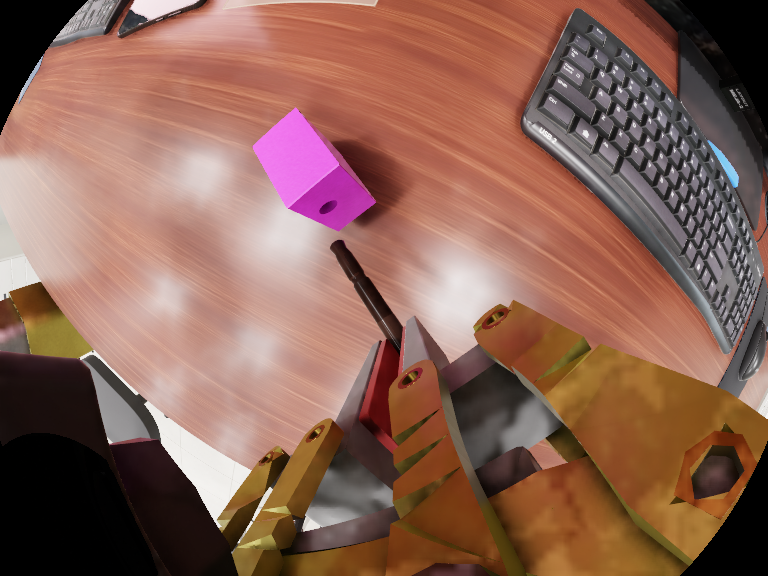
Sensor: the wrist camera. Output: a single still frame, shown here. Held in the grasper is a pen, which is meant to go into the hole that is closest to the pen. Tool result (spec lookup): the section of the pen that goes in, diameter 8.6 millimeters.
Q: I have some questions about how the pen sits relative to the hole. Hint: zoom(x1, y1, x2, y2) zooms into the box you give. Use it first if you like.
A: zoom(260, 180, 400, 320)
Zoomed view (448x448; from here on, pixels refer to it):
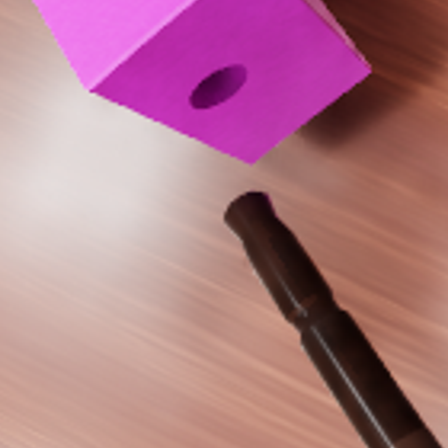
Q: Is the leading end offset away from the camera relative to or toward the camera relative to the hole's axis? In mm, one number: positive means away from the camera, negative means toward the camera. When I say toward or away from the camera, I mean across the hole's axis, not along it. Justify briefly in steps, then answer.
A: Leading end at (243, 205), hole at (218, 87)
Gap along the axis ≈ 16.6 mm
Pushed straight in, it lands at (191, 124)
Its miss has a component of 15.8 px away from the camera
Scale that way ≈ 2.87 px/mm
Offset = 15.8 / 2.87 = 5.5 mm
So: 5.5
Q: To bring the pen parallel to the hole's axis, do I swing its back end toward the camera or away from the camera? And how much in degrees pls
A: away, 8°
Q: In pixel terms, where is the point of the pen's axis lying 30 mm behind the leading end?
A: (347, 362)
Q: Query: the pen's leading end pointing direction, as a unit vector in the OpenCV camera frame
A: [-0.55, -0.79, 0.27]
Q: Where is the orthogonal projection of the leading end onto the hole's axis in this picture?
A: (273, 170)
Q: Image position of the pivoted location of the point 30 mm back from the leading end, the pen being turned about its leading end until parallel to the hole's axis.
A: (349, 368)
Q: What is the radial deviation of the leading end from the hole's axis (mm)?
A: 8.6 mm
